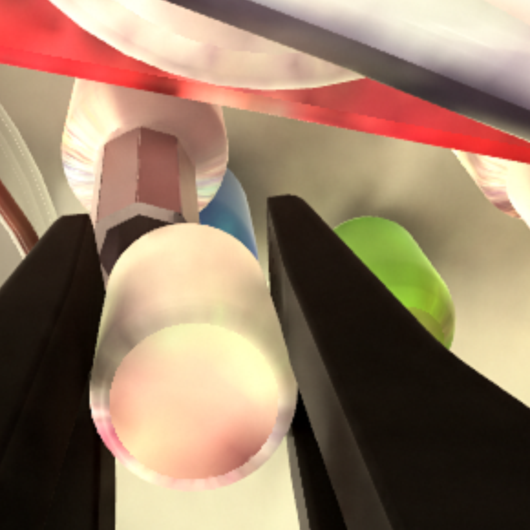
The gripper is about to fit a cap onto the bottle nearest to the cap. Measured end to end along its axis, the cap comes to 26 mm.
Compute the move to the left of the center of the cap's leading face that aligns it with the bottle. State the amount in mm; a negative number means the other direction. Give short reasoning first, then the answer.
Leading end at (186, 297), bottle at (143, 255)
Gap along the axis ≈ 5.8 mm
Pushed straight on, it lands at (185, 271)
Its miss has a component of 41.3 px to the right
Scale that way ≈ 9.21 px/mm
Offset = 41.3 / 9.21 = 4.5 mm
=> +4.5

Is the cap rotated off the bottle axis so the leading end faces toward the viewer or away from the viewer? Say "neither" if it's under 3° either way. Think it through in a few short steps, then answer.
If it were straight, the cap would be seen about 30° from end-on
It's seen about 19° from end-on
Its back end leans 30 - 19 = 11° toward the viewer, so its leading end points away from the viewer
=> Away

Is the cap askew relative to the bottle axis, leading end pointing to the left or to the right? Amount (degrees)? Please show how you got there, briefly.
Leading end at (186, 297)
20 mm back along its center line: (192, 373)
If it were straight, that would be at (193, 414)
The difference has a component of 1.2 px to the left
At about 11.69 px/mm, that's 1.2 / 11.69 = 0.1 mm
Its back end leans asin(0.1 / 20) = 0° that way
=> 0°

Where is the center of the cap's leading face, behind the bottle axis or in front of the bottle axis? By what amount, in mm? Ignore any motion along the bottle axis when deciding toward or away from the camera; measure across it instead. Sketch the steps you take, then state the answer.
Leading end at (186, 297), bottle at (143, 255)
Gap along the axis ≈ 5.8 mm
Pushed straight on, it lands at (185, 271)
Its miss has a component of 17.0 px away from the viewer
Scale that way ≈ 8.13 px/mm
Offset = 17.0 / 8.13 = 2.1 mm
=> Behind, 2.1 mm

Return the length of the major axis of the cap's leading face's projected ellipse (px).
161 px

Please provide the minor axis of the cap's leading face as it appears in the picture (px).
152 px

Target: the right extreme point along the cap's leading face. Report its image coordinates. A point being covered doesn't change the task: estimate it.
(267, 295)

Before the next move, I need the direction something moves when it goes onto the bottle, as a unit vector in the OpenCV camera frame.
[-0.03, -0.44, 0.90]

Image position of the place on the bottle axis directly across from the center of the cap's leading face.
(142, 281)
